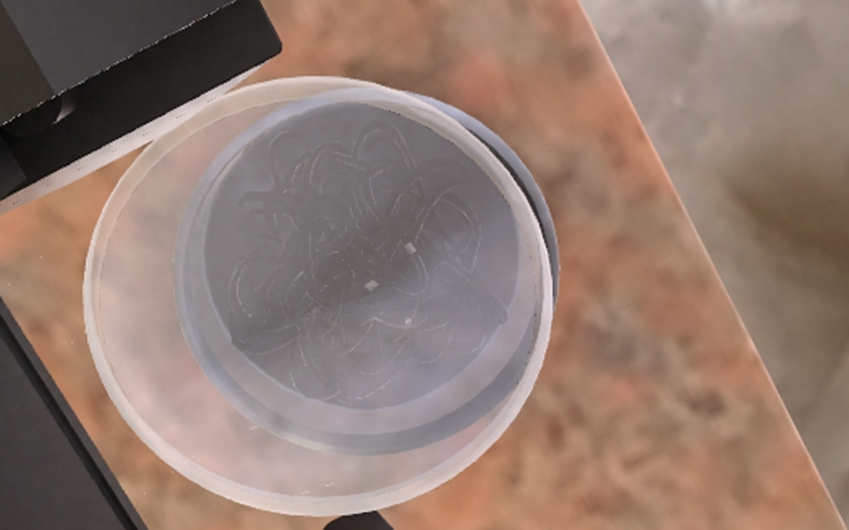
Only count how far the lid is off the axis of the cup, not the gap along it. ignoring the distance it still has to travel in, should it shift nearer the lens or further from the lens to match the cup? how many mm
further from the lens, 4.3 mm
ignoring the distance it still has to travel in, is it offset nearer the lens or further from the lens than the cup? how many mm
nearer the lens, 4.3 mm
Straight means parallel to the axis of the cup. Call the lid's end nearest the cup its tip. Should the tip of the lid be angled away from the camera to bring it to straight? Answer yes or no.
yes
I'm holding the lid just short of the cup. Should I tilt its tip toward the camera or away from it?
Away from the camera.
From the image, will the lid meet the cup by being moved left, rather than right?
No
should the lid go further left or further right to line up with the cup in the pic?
further right
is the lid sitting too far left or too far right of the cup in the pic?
too far left
